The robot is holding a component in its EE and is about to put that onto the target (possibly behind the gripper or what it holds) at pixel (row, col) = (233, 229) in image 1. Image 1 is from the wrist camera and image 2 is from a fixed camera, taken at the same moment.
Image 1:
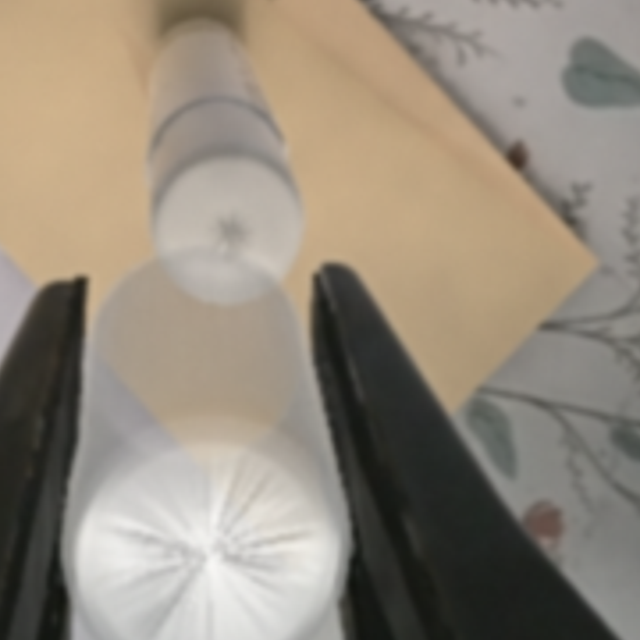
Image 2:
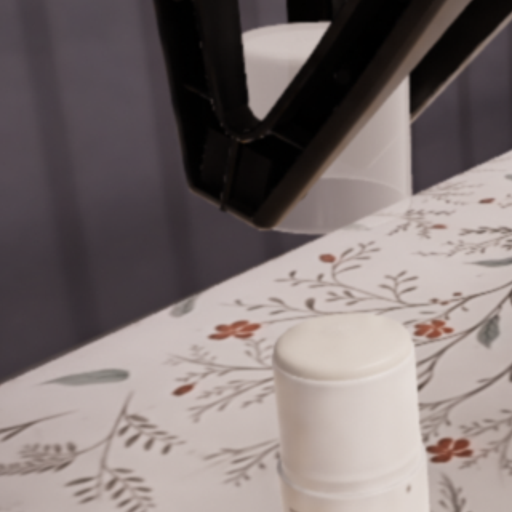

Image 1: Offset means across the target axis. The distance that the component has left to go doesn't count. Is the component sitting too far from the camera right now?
Yes
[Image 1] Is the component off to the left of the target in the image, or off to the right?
It's off to the left.
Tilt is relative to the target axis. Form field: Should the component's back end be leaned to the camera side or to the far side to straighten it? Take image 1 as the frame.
The back end should be leaned 3° to the camera side.
